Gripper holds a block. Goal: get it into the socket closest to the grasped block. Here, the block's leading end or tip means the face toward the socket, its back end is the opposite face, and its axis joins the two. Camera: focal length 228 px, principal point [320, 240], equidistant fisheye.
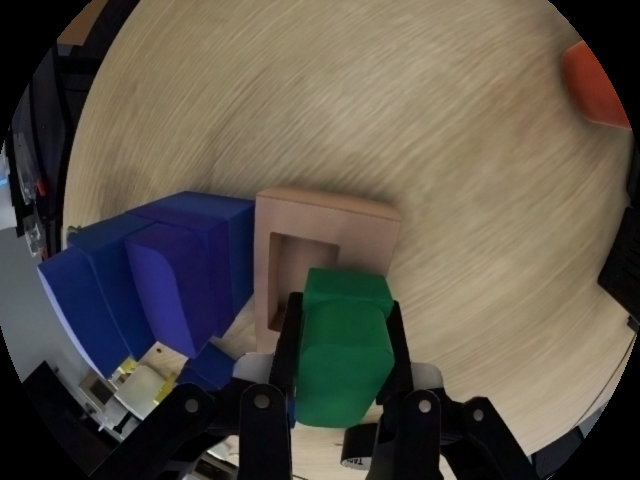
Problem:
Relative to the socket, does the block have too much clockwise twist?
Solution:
No.
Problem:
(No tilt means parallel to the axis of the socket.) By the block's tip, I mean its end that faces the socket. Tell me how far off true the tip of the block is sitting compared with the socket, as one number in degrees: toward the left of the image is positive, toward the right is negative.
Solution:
7°
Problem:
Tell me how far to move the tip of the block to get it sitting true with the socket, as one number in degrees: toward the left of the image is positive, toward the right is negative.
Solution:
-7°
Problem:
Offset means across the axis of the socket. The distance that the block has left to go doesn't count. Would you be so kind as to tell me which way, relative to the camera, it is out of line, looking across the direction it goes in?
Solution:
Away from the camera
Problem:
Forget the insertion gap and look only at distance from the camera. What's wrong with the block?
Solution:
Too far from the camera.
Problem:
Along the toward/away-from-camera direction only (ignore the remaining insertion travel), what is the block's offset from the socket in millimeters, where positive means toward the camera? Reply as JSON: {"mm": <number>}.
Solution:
{"mm": -2}
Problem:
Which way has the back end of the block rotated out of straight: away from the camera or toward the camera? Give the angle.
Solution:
Toward the camera, 2°
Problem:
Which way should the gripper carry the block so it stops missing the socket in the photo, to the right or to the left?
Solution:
It should carry it to the left.
